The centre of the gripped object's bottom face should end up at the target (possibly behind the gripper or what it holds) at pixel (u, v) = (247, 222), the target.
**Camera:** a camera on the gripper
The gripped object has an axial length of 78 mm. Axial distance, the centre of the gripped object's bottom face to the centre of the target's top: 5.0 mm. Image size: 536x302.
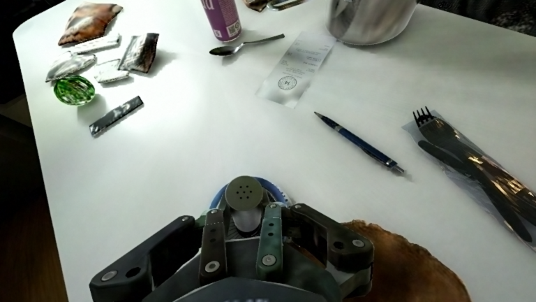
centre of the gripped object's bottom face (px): (247, 217)
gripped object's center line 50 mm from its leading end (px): (245, 203)
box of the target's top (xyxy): [235, 209, 259, 236]
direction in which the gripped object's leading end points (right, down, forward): [-0.06, 0.57, 0.82]
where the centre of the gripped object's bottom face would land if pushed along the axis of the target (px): (248, 218)
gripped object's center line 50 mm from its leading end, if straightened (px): (234, 210)
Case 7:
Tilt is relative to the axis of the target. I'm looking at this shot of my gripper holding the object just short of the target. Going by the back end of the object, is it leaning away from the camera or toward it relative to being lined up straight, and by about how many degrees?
Toward the camera, 8°
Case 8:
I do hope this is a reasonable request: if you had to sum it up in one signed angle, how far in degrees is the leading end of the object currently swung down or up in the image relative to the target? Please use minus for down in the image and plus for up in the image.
-12°
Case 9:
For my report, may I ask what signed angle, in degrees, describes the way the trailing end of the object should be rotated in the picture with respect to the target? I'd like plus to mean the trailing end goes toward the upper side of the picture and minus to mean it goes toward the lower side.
-12°
